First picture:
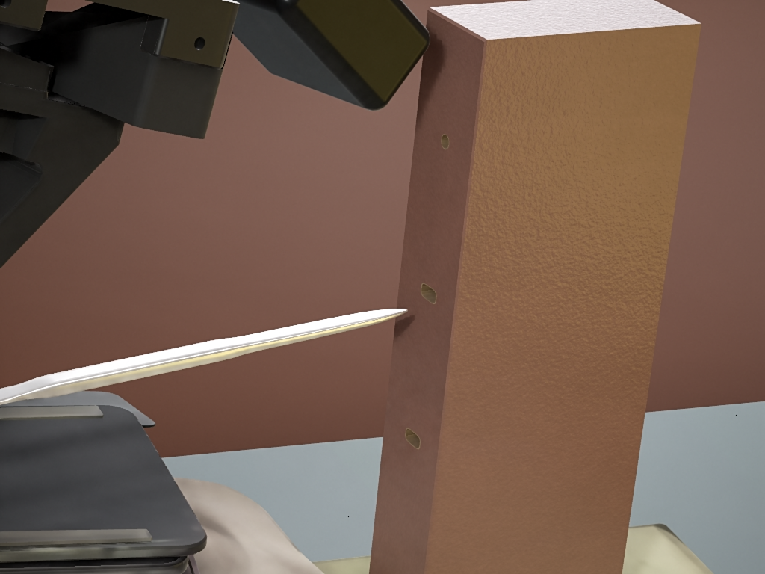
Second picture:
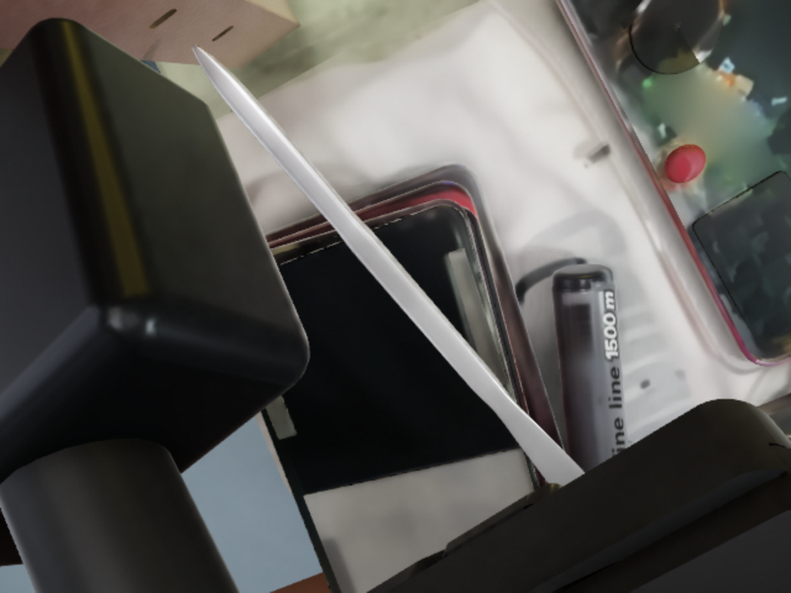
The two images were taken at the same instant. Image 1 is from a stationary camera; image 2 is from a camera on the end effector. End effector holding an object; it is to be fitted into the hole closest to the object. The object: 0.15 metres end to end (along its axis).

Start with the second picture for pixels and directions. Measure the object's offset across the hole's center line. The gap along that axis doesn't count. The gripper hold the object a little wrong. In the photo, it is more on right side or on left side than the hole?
Right side
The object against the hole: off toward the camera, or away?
away
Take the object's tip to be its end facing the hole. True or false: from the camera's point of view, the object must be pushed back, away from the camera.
False
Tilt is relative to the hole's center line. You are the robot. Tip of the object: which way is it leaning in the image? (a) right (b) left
b
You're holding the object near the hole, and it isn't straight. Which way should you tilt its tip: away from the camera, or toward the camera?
toward
